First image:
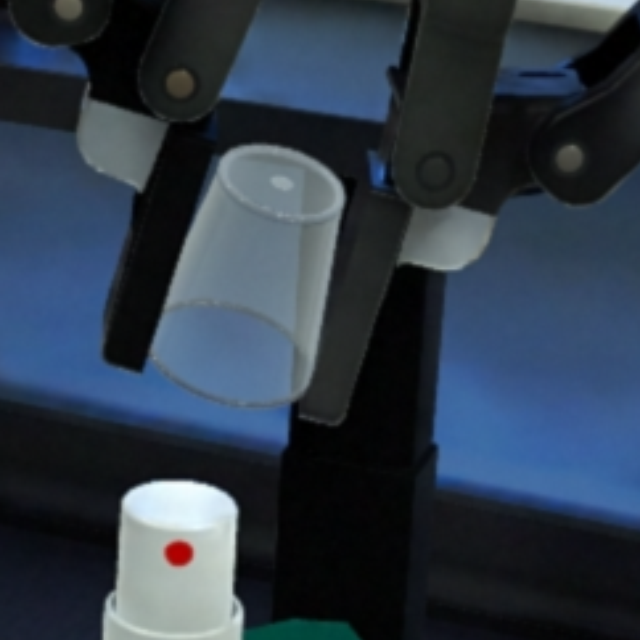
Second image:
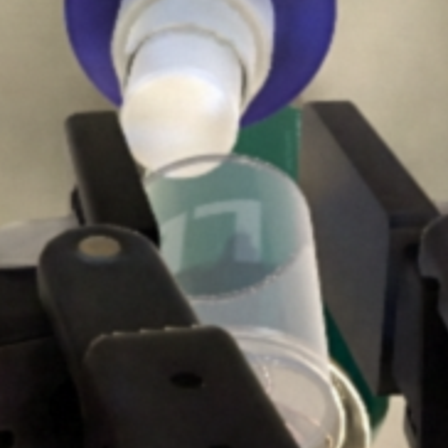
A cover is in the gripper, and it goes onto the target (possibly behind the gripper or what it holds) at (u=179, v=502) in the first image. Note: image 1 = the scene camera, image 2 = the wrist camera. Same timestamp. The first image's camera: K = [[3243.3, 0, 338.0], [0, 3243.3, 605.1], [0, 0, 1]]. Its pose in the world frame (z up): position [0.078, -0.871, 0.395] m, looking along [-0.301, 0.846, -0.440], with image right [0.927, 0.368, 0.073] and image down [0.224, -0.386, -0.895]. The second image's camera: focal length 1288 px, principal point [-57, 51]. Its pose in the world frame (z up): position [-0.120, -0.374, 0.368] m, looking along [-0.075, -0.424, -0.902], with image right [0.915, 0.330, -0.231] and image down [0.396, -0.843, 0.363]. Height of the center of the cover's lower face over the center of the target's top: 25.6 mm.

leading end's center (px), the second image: [209, 229]
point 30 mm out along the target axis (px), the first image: [190, 319]
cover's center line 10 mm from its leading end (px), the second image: [221, 282]
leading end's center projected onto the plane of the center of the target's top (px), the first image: [218, 512]
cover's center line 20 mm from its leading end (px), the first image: [262, 246]
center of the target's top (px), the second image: [177, 127]
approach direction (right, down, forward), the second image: [0.23, -0.36, 0.90]
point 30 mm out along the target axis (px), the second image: [161, 224]
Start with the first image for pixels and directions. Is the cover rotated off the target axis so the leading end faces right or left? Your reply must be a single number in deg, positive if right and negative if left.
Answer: -11.2
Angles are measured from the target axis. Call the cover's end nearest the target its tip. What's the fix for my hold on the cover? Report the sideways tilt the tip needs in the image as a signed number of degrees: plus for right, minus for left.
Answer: 11.2°
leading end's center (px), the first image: [228, 356]
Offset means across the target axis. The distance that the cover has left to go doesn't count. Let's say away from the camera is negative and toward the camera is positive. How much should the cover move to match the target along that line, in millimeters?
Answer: -2.6 mm
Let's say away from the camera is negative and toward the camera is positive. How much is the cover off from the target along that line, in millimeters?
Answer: +2.6 mm
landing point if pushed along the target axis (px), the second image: [217, 145]
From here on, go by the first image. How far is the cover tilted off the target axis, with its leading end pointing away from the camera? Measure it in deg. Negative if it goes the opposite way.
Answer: 12.7
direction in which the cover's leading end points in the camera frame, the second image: [0.02, -0.56, 0.83]
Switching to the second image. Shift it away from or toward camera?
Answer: Toward
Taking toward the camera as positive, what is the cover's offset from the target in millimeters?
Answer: -2.1 mm
